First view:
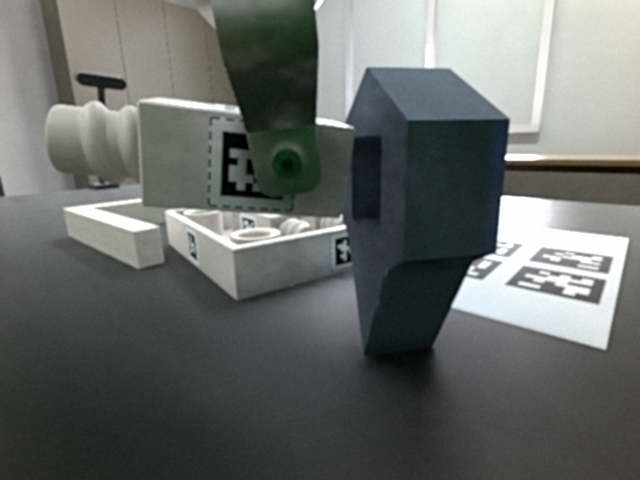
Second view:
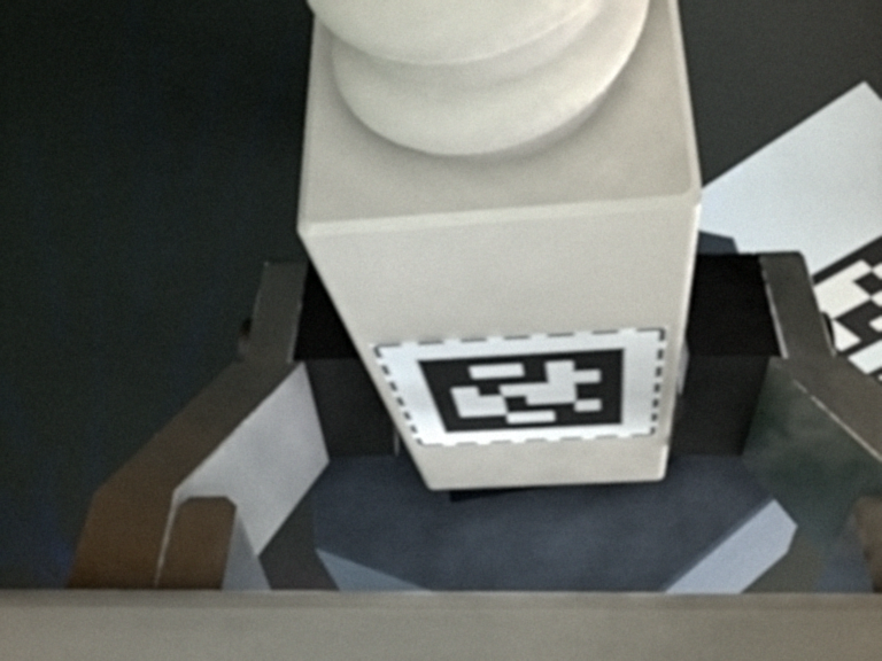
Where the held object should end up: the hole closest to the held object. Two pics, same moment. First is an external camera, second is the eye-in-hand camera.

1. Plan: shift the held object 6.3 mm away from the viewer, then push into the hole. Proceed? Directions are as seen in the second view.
Not yet. Tilt the held object's back end 7° away from the viewer, pivoting on its leading end. Turn it 8° anticlockwise, as seen from its back end. Then make that move, and guide it straight in.

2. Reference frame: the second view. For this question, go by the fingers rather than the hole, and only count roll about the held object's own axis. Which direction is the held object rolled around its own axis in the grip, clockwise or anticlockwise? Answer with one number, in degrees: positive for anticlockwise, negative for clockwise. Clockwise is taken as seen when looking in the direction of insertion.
1
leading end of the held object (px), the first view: (336, 166)
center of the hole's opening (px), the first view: (364, 182)
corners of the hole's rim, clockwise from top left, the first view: (351, 136), (382, 133), (380, 237), (351, 219)
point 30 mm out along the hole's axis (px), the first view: (284, 186)
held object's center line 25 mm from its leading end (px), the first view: (267, 160)
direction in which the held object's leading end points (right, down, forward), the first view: [0.97, 0.05, 0.25]
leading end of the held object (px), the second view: (539, 378)
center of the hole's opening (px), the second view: (538, 380)
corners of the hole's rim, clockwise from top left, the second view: (411, 308), (627, 269), (684, 463), (437, 505)
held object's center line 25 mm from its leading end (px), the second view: (525, 287)
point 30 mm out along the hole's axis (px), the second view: (524, 251)
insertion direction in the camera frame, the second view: [0.14, 0.56, 0.82]
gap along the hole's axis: 10.6 mm
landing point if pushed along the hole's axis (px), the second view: (543, 417)
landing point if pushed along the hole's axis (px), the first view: (365, 165)
